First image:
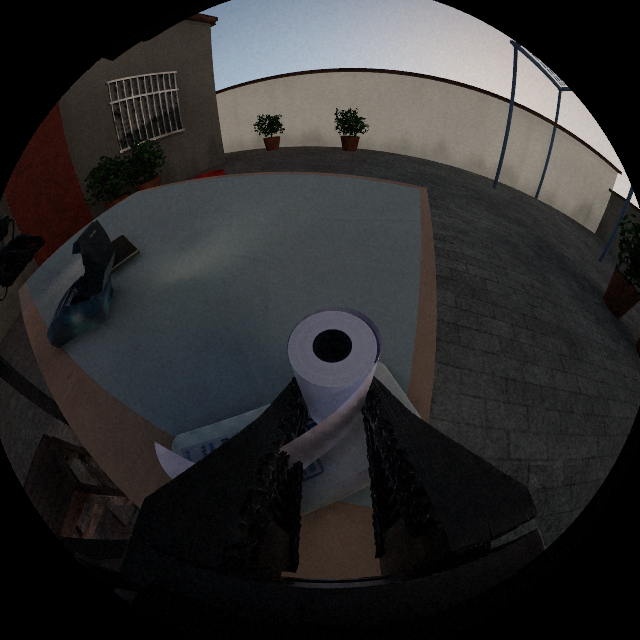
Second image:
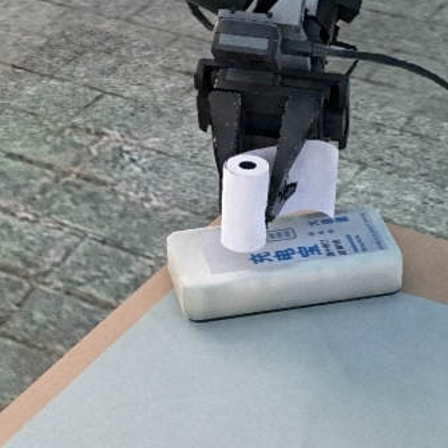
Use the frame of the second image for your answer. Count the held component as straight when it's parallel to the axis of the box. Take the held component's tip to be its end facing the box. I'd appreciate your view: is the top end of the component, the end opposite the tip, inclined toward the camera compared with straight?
No
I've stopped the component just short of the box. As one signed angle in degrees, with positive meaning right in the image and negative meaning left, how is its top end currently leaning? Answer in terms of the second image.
3°
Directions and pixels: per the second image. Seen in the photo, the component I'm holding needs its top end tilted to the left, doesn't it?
Yes
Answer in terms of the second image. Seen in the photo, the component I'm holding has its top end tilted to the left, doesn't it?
No
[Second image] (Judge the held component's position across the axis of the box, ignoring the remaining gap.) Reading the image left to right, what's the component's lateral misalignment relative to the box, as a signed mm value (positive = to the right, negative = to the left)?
-5.3 mm
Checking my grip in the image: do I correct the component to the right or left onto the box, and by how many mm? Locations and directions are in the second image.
Right, 5.3 mm
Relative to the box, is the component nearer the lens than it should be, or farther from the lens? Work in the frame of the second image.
Nearer
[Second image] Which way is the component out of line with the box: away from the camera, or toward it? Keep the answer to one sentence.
It is out of line toward the camera.
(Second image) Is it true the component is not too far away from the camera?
Yes
